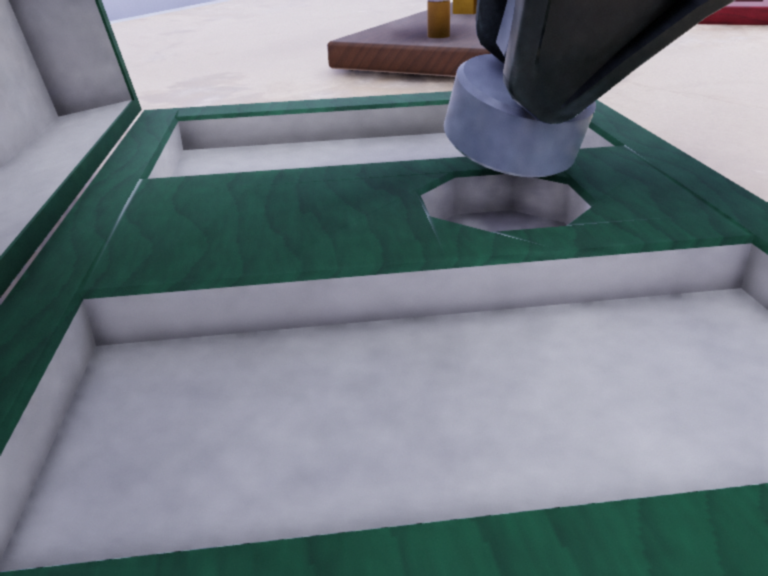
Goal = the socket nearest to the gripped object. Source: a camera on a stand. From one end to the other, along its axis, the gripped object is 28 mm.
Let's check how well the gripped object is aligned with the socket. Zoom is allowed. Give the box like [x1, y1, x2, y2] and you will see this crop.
[330, 60, 690, 420]
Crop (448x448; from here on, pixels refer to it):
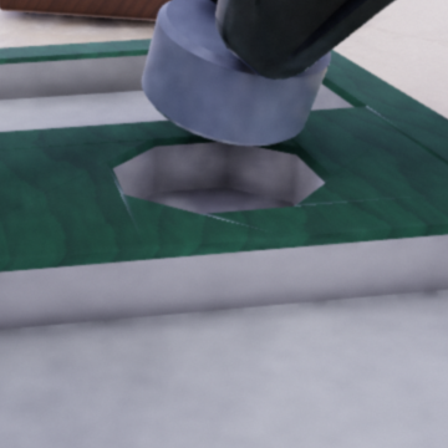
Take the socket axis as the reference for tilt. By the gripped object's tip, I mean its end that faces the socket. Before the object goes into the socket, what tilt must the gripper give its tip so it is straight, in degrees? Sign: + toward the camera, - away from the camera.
+10°
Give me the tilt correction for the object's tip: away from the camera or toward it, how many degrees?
Toward the camera, 10°
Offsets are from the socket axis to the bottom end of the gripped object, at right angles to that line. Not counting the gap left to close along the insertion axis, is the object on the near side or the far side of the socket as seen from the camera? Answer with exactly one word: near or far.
far
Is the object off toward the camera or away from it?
away
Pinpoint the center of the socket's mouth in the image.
(216,169)
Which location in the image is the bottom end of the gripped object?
(221,103)
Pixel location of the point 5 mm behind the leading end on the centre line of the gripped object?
(231,74)
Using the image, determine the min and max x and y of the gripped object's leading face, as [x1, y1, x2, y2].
[139, 63, 303, 149]
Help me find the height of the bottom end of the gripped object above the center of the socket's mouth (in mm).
6.7 mm
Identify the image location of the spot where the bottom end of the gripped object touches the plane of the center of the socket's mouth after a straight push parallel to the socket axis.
(219,144)
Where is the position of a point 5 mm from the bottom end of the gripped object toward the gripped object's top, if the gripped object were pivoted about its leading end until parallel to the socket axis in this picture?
(223,71)
